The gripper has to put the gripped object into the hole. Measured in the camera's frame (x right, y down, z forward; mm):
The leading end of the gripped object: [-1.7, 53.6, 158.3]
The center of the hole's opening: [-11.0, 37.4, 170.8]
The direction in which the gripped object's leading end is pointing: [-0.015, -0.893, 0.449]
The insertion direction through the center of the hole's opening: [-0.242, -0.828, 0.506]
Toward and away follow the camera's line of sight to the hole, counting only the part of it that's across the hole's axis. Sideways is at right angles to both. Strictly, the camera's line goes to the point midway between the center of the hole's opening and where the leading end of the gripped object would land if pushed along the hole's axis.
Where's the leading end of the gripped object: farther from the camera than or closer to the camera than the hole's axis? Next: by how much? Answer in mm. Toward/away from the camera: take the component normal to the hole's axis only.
2.1 mm closer
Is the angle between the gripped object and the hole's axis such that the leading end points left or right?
Right
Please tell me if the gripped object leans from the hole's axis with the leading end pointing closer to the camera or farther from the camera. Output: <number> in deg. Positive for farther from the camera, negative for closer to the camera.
-4.4
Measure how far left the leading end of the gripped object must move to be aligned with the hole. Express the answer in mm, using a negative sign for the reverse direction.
4.2
